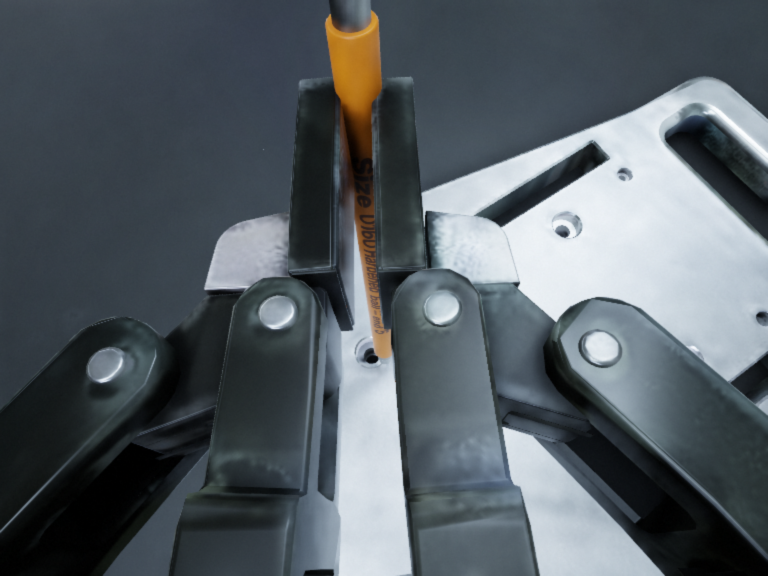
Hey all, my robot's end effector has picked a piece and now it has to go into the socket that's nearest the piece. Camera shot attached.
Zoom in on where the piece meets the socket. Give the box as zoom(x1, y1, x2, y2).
zoom(330, 290, 450, 410)
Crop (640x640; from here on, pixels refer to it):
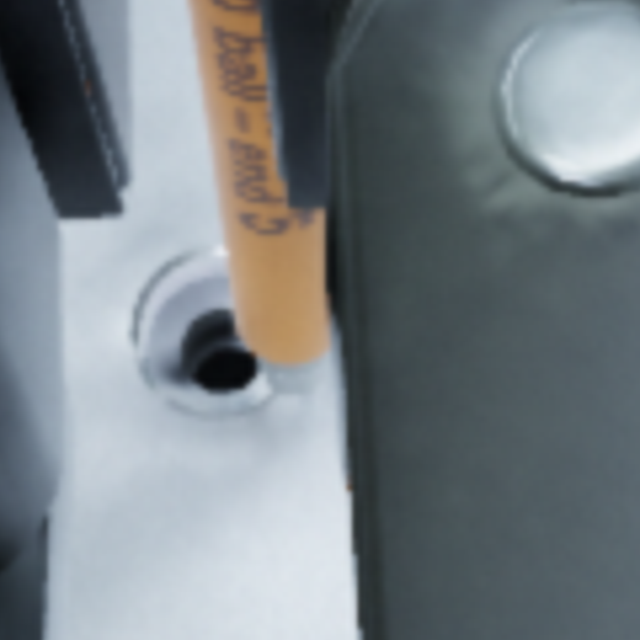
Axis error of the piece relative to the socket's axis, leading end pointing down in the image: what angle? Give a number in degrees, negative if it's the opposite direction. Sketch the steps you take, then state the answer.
Leading end at [296, 370]
50 mm back along its center line: [263, 63]
If it were straight, that would be at [272, 179]
The difference has a component of 118.7 px up in the image
At about 17.15 px/mm, that's 118.7 / 17.15 = 6.9 mm
Its tail end leans asin(6.9 / 50) = 8° that way, so its leading end points down in the image
Answer: 8
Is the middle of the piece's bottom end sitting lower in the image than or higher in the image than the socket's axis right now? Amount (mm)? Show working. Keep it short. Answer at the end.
Leading end at [296, 370], socket at [218, 331]
Gap along the axis ≈ 3.1 mm
Pushed straight in, it lands at [297, 379]
Its miss has a component of 48.2 px down in the image
Scale that way ≈ 13.36 px/mm
Offset = 48.2 / 13.36 = 3.6 mm
Answer: Lower, 3.6 mm
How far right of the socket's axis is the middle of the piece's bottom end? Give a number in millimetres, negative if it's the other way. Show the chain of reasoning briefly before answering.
Leading end at [296, 370], socket at [218, 331]
Gap along the axis ≈ 3.1 mm
Pushed straight in, it lands at [297, 379]
Its miss has a component of 79.5 px right
Scale that way ≈ 13.54 px/mm
Offset = 79.5 / 13.54 = 5.9 mm
Answer: 5.9
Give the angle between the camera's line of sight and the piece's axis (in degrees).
20°
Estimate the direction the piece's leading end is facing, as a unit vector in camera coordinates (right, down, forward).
[0.04, 0.47, 0.88]
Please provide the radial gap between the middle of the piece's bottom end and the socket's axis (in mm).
6.9 mm
